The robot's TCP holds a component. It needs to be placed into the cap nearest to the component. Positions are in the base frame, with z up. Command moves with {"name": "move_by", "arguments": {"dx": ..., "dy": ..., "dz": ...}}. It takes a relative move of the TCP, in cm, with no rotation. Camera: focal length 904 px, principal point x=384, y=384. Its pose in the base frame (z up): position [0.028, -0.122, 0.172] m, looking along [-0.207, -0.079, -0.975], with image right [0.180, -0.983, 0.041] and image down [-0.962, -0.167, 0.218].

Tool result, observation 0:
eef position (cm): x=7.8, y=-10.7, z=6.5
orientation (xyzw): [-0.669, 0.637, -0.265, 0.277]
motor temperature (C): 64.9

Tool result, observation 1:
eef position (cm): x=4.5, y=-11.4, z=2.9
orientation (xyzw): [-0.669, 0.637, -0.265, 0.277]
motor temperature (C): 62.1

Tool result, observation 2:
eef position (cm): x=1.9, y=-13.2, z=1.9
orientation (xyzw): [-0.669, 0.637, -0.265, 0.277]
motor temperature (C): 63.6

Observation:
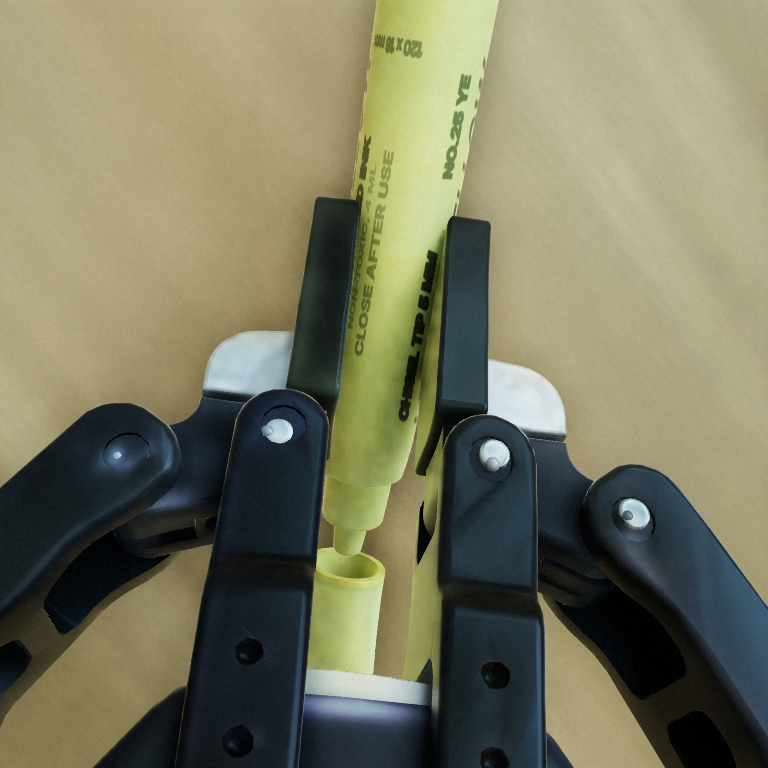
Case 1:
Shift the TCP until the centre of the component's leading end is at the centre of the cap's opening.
{"name": "move_by", "arguments": {"dx": -0.3, "dy": -0.1, "dz": -0.3}}
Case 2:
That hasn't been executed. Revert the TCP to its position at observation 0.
{"name": "move_by", "arguments": {"dx": 5.9, "dy": 2.5, "dz": 4.6}}
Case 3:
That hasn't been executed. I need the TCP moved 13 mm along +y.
{"name": "move_by", "arguments": {"dx": 0.0, "dy": 1.3, "dz": 0.0}}
